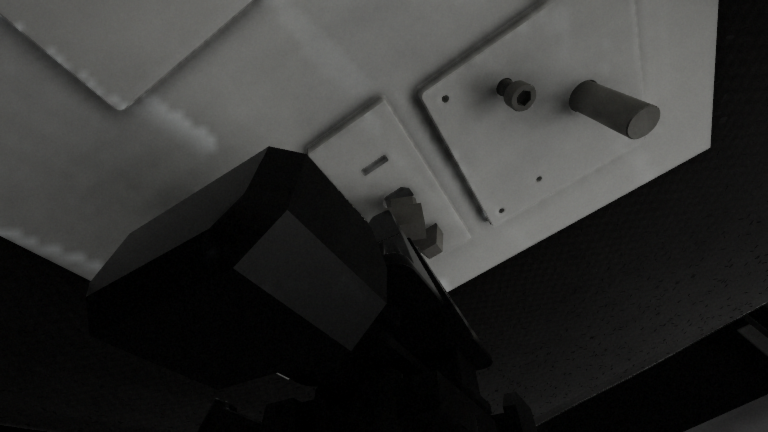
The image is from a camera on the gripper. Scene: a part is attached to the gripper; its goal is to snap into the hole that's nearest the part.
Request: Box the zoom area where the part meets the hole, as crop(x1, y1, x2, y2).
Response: crop(360, 150, 460, 250)
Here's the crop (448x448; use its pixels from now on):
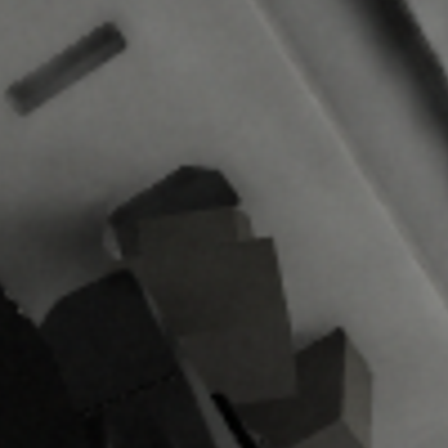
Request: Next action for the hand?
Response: Swing the part's back end 9 degrees right, pivoting on its leading end. Shift the part 1.8 mm left. Then guide it straight in.
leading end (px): (188, 237)
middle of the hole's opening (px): (165, 214)
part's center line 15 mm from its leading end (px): (198, 311)
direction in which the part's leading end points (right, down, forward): [-0.04, -0.65, 0.76]
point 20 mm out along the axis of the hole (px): (199, 300)
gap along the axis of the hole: 6.8 mm
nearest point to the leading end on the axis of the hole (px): (176, 241)
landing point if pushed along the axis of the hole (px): (177, 209)
